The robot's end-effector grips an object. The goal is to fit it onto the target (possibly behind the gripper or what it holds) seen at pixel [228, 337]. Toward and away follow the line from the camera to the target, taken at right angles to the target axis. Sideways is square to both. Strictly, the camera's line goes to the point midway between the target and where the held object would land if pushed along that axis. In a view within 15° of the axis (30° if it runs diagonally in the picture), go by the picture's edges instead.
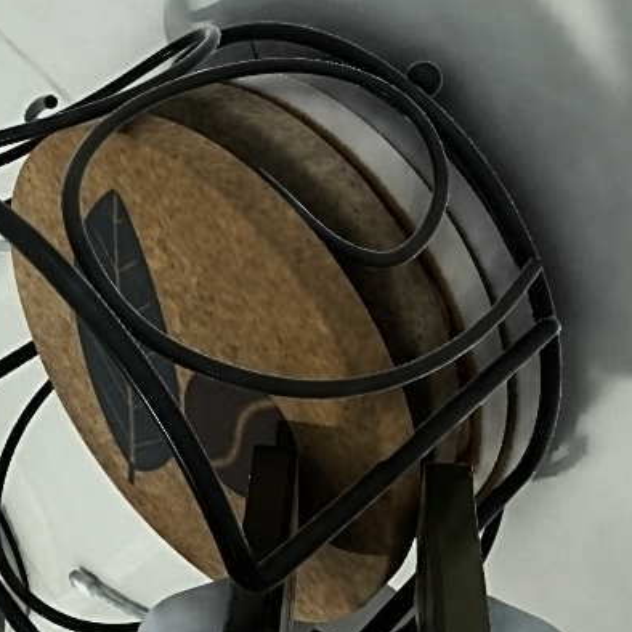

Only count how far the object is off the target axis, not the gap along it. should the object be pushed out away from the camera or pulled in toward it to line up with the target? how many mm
pushed out away from the camera, 5.8 mm
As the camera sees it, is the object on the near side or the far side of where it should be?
the near side
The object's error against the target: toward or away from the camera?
Toward
